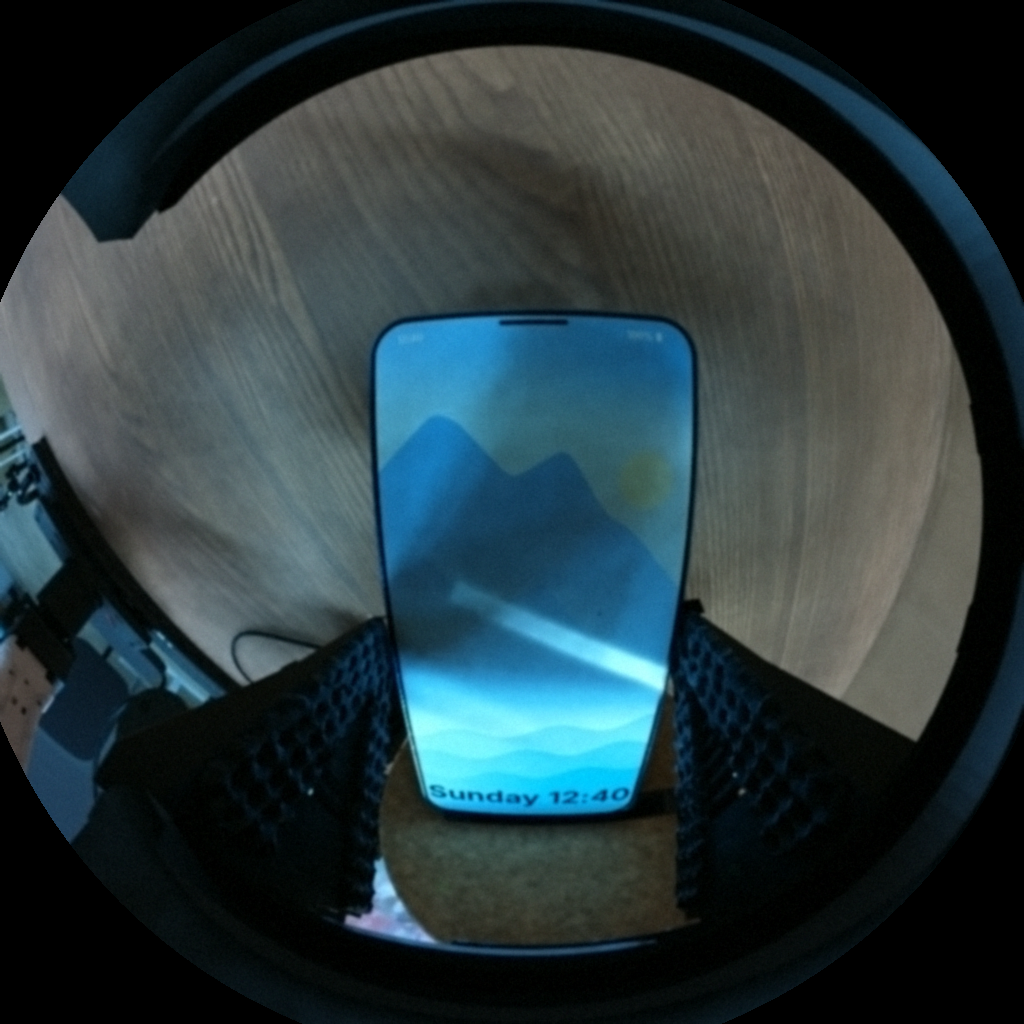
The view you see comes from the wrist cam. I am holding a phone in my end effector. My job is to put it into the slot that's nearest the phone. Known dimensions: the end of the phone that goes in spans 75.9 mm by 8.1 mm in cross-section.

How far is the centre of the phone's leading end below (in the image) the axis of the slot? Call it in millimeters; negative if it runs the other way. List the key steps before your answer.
Leading end at [528, 808], slot at [566, 811]
Gap along the axis ≈ 4.1 mm
Pushed straight in, it lands at [528, 810]
Its miss has a component of 2.7 px toward the top of the picture
Scale that way ≈ 2.33 px/mm
Offset = 2.7 / 2.33 = 1.2 mm
=> -1.2
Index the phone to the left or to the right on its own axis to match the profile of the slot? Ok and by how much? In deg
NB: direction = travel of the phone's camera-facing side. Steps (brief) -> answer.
Across its leading end, its midline runs from [440, 802] to [617, 805]
Matched to the slot, that would run from [440, 802] to [617, 804]
So it's rolled about 1° to the left
=> 1 degree right
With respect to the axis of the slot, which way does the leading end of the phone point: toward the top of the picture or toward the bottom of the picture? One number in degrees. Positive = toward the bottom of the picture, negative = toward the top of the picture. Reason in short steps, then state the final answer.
Leading end at [528, 808]
50 mm back along its center line: [531, 718]
If it were straight, that would be at [531, 773]
The difference has a component of 59.1 px toward the top of the picture
At about 3.16 px/mm, that's 59.1 / 3.16 = 18.7 mm
Its rear end leans asin(18.7 / 50) = 22° that way, so its leading end points toward the bottom of the picture
=> 22
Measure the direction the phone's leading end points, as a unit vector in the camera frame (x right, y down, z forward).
[0.01, 0.98, 0.21]
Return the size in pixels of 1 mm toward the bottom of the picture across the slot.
2.3
